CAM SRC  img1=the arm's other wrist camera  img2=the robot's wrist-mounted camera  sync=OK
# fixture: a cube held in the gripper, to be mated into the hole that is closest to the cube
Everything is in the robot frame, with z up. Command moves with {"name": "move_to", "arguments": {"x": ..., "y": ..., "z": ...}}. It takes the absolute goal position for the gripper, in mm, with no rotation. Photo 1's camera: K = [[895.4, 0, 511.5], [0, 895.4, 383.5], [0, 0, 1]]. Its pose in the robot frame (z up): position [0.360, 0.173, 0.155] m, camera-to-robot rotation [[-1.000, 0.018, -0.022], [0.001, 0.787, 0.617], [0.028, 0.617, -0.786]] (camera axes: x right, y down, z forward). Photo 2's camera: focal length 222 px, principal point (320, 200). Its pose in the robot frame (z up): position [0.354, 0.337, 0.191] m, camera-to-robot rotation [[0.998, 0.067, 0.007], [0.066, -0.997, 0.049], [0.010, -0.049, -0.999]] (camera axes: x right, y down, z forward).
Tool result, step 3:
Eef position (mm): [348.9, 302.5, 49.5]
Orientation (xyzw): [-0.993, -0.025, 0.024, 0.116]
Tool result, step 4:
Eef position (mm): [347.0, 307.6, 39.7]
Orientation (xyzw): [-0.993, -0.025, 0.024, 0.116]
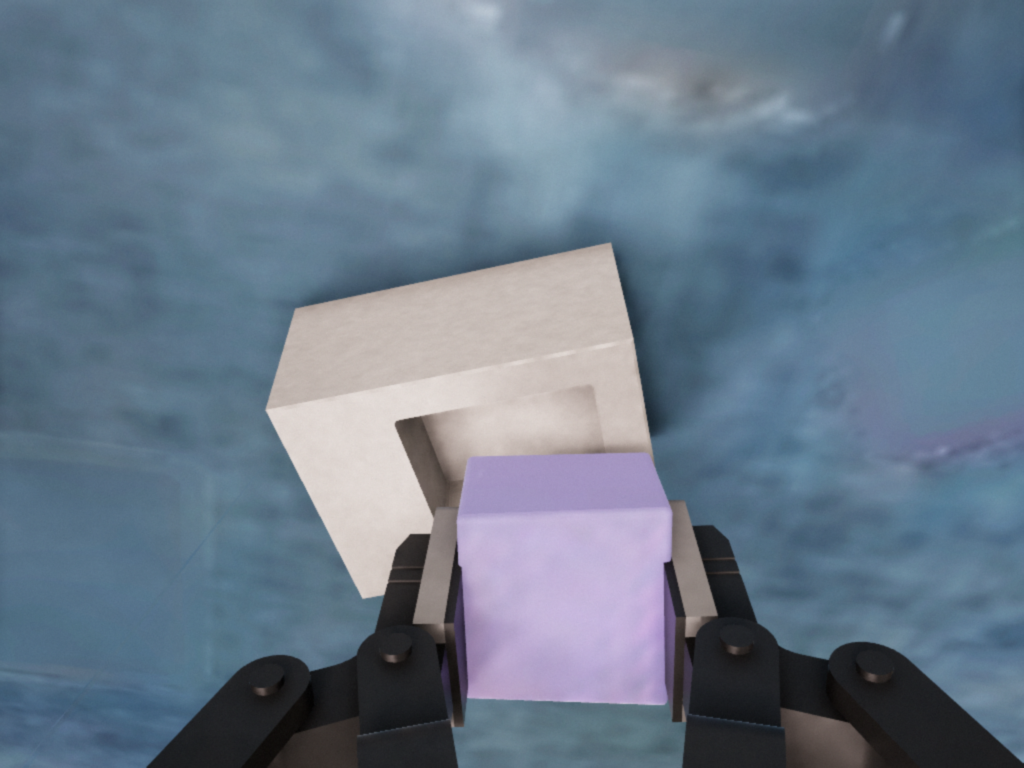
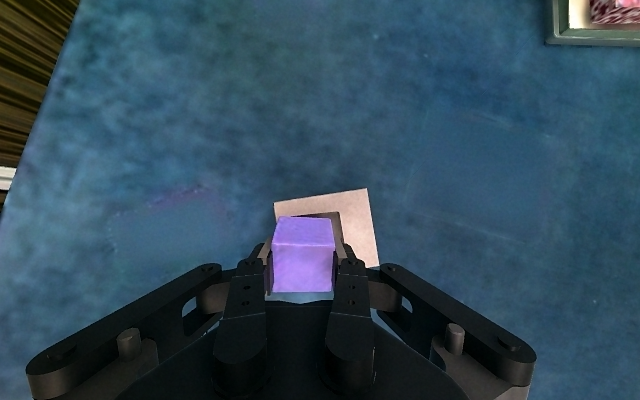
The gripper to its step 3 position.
{"name": "move_to", "arguments": {"x": 348.9, "y": 302.5, "z": 49.5}}

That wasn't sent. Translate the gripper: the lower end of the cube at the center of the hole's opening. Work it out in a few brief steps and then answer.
Now at [347.0, 307.6, 39.7]
Move by [9.6, -2.1, -17.3]
x: 347.0 + 9.6 = 356.6
y: 307.6 - 2.1 = 305.5
z: 39.7 - 17.3 = 22.4
Answer: {"name": "move_to", "arguments": {"x": 356.6, "y": 305.5, "z": 22.4}}

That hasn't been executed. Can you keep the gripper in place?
{"name": "move_to", "arguments": {"x": 347.0, "y": 307.6, "z": 39.7}}
